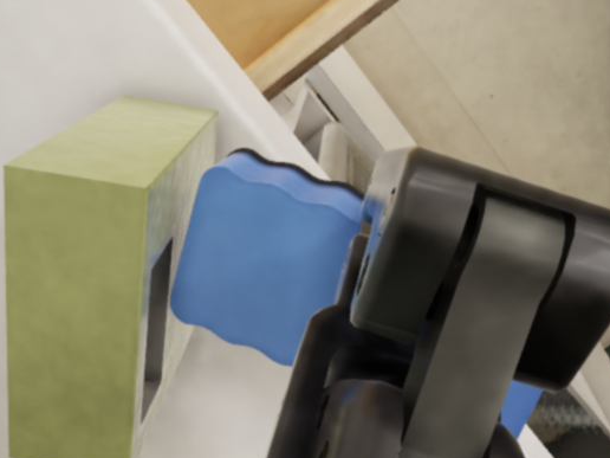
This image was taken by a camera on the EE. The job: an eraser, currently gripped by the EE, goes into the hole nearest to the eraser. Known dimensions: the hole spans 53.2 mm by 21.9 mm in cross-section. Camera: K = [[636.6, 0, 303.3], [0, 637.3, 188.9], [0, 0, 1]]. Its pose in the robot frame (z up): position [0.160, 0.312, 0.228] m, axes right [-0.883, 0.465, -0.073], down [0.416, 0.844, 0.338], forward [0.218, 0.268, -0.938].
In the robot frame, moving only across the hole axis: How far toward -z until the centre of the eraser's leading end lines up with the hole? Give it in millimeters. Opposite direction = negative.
-14
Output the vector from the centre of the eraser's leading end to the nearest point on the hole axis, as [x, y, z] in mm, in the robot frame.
[16.8, 23.1, 14.2]
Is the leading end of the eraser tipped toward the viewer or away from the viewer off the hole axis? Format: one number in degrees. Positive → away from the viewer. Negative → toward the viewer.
5
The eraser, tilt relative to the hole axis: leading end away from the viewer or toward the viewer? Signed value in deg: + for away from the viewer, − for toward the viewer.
5
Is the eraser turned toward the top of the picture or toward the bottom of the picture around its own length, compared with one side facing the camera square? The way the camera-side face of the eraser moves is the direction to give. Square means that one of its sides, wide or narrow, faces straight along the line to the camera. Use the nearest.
Down
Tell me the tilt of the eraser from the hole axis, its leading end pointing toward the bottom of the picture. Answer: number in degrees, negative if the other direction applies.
-12
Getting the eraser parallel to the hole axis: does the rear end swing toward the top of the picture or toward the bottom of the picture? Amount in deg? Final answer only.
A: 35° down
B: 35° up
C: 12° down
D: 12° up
D
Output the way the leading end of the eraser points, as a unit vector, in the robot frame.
[0.70, -0.69, -0.18]
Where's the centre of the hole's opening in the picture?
[156, 331]
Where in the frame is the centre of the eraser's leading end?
[196, 228]
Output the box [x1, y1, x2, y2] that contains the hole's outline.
[140, 234, 173, 428]
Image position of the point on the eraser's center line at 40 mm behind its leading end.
[320, 276]
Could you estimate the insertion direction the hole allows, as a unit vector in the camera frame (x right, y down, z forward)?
[-0.99, -0.16, 0.02]
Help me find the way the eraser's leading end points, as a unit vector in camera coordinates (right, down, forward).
[-0.93, -0.35, 0.14]
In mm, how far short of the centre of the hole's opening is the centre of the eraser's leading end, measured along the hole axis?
6 mm
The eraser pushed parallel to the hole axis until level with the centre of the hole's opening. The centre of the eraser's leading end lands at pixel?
[176, 224]
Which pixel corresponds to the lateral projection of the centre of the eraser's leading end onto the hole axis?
[177, 334]
